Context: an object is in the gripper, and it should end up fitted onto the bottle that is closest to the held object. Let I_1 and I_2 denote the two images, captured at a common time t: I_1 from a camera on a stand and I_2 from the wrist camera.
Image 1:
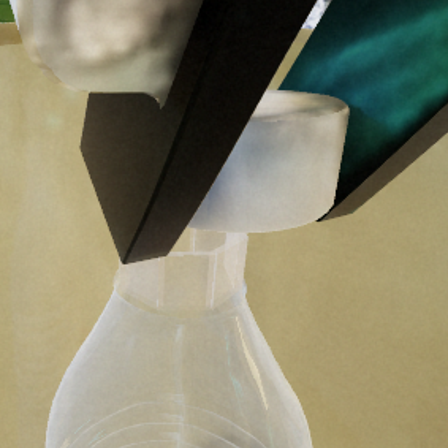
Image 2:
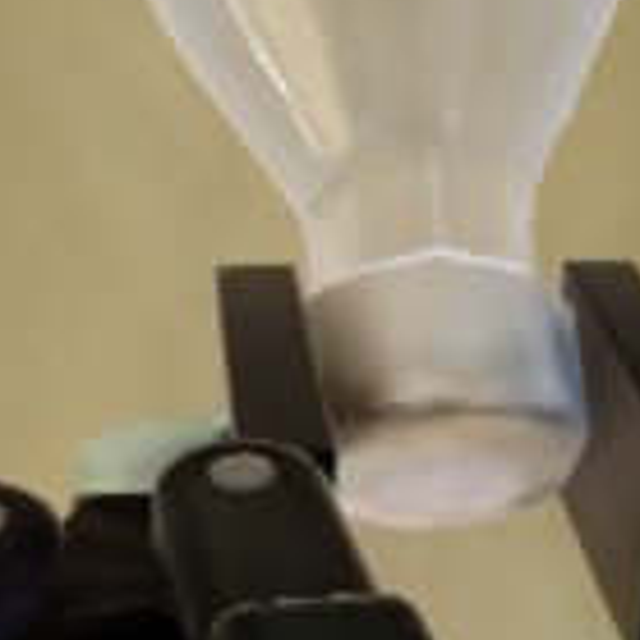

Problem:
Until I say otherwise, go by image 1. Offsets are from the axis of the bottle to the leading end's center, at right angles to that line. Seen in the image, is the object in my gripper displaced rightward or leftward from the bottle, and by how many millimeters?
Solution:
Rightward, 7.1 mm
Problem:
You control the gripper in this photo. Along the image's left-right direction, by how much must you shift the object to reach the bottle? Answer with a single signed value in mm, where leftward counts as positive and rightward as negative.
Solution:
+7.1 mm
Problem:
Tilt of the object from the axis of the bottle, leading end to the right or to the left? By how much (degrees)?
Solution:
Right, 1 degree
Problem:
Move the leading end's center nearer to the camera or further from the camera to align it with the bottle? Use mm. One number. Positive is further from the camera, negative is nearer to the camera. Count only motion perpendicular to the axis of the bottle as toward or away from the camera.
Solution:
7.2
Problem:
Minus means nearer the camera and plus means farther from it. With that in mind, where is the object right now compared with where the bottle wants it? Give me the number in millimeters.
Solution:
-7.2 mm
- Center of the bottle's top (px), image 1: [179, 227]
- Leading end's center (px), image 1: [226, 197]
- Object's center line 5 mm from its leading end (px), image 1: [229, 165]
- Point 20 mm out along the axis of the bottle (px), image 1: [185, 110]
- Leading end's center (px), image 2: [425, 333]
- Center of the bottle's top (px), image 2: [426, 310]
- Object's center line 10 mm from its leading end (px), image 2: [434, 430]
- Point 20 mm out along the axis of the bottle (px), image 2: [441, 492]
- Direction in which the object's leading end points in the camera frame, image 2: [-0.01, -0.78, 0.62]
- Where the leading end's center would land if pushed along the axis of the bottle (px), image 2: [418, 257]
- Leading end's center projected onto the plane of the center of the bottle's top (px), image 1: [221, 247]
